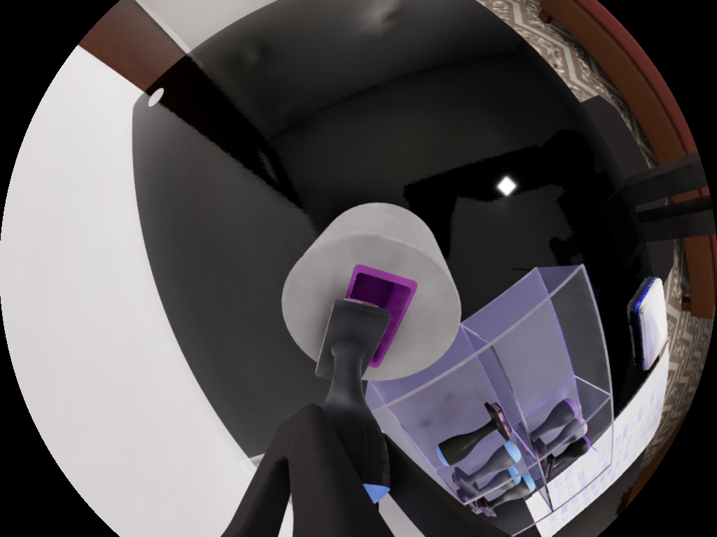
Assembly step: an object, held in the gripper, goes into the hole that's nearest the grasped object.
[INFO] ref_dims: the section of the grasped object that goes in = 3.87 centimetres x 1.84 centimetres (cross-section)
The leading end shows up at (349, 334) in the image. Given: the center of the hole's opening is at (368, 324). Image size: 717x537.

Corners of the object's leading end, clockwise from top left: (343, 295), (379, 303), (354, 363), (325, 358)
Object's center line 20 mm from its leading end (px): (347, 377)
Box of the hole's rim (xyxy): [333, 271, 412, 363]
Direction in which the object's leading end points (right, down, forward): [0.01, -0.49, 0.87]
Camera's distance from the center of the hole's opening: 9.3 cm
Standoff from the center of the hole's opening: 2.5 mm
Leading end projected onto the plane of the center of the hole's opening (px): (350, 330)
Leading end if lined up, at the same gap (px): (367, 328)
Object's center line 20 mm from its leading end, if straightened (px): (339, 374)
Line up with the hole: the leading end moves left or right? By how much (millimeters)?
6.1 mm right
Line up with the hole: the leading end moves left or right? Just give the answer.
Right
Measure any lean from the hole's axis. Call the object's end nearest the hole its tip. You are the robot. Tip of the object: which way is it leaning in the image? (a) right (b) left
b
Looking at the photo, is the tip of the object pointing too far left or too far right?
It's pointing too far left.
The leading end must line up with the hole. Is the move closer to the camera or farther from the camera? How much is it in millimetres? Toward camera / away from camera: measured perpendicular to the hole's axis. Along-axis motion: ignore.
4.7 mm closer
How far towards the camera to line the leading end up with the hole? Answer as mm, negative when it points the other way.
4.7
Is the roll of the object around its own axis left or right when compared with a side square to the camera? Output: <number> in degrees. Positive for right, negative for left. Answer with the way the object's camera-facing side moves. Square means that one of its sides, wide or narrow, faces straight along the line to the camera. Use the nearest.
11.7
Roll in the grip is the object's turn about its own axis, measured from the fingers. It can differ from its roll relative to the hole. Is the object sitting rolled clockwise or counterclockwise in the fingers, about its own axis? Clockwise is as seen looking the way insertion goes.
Counterclockwise
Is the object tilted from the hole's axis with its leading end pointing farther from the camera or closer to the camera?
Closer
